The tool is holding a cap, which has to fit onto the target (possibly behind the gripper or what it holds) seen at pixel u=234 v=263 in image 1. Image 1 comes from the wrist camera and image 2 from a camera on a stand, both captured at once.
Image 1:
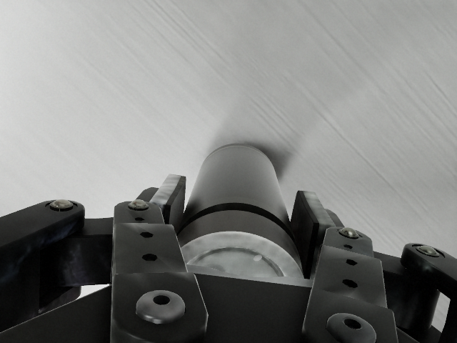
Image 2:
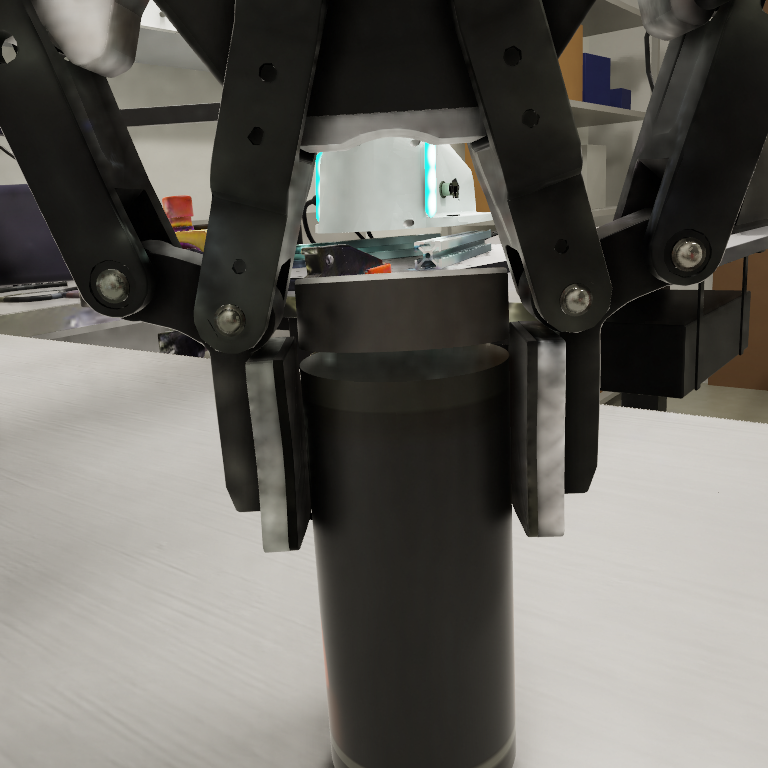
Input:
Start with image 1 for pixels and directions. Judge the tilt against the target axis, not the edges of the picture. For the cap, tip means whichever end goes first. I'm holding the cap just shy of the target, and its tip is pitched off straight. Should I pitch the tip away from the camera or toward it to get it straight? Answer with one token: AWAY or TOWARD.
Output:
AWAY
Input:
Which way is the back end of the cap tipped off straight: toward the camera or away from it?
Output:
The back end is tipped away from the camera.
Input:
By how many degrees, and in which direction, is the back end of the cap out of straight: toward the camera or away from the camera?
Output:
6°, away from the camera
